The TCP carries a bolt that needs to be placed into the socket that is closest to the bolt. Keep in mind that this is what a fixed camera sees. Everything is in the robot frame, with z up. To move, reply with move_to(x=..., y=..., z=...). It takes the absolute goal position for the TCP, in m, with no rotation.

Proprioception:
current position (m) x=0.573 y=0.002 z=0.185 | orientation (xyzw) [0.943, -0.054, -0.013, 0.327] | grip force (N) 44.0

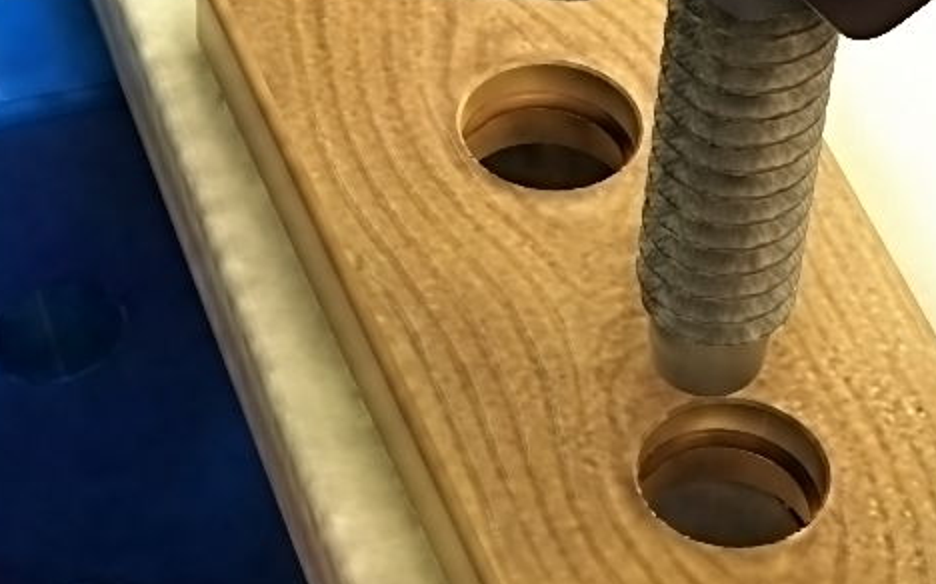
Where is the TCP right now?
x=0.573 y=0.002 z=0.185
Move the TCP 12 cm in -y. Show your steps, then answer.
Now at x=0.573 y=0.002 z=0.185
Move by x=0.000 y=-0.120 z=0.000
x: 0.573 + 0.000 = 0.573
y: 0.002 - 0.120 = -0.118
z: 0.185 + 0.000 = 0.185
Final answer: move_to(x=0.573, y=-0.118, z=0.185)
